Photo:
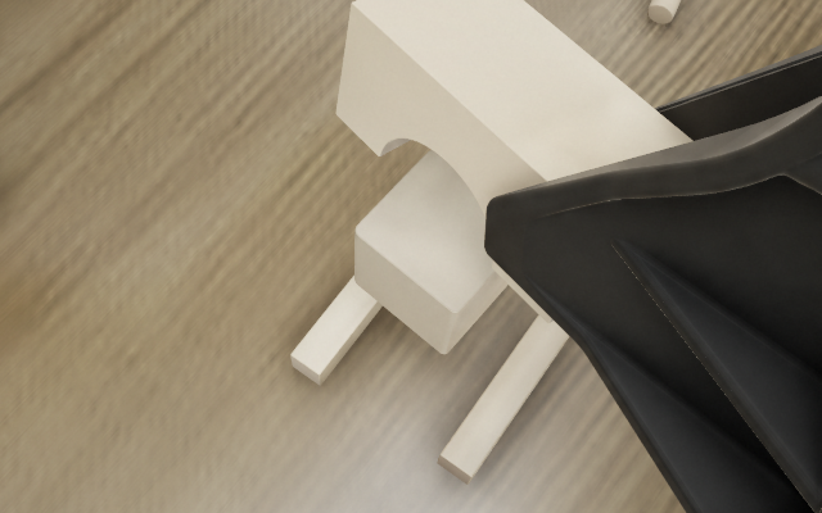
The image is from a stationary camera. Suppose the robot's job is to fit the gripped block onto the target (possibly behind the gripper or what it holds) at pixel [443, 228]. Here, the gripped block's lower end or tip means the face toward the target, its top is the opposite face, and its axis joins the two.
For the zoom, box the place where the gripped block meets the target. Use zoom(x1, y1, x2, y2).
zoom(290, 0, 740, 450)
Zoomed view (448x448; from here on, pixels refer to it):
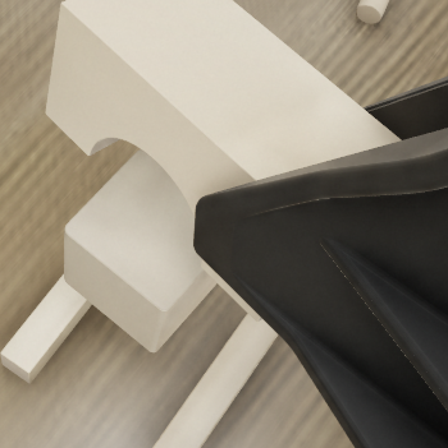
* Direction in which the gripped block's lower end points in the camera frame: [-0.16, 0.59, 0.79]

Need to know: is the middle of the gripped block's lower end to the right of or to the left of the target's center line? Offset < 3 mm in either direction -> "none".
Right

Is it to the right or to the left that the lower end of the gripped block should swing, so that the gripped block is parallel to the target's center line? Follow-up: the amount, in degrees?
Right, 3°

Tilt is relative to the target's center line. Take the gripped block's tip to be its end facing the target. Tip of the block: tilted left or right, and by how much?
Left by 3°
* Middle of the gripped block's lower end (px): [197, 180]

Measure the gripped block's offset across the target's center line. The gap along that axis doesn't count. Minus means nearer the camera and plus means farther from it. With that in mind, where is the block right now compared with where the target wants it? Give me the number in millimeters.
-0.8 mm

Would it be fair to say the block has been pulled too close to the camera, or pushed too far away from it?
pulled
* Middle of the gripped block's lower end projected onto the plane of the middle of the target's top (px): [182, 237]

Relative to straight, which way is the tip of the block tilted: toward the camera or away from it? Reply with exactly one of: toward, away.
toward

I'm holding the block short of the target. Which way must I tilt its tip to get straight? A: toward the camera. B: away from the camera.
B
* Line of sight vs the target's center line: 26°

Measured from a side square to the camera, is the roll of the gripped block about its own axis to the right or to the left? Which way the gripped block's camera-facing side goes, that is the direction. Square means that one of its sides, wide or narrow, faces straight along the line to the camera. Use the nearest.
Left

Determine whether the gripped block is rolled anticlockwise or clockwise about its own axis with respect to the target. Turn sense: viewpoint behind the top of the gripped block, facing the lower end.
Clockwise

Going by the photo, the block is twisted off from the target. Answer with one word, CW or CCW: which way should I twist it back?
CCW
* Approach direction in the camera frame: [-0.06, 0.40, 0.91]
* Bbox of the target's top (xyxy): [59, 146, 244, 313]
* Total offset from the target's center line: 7.0 mm
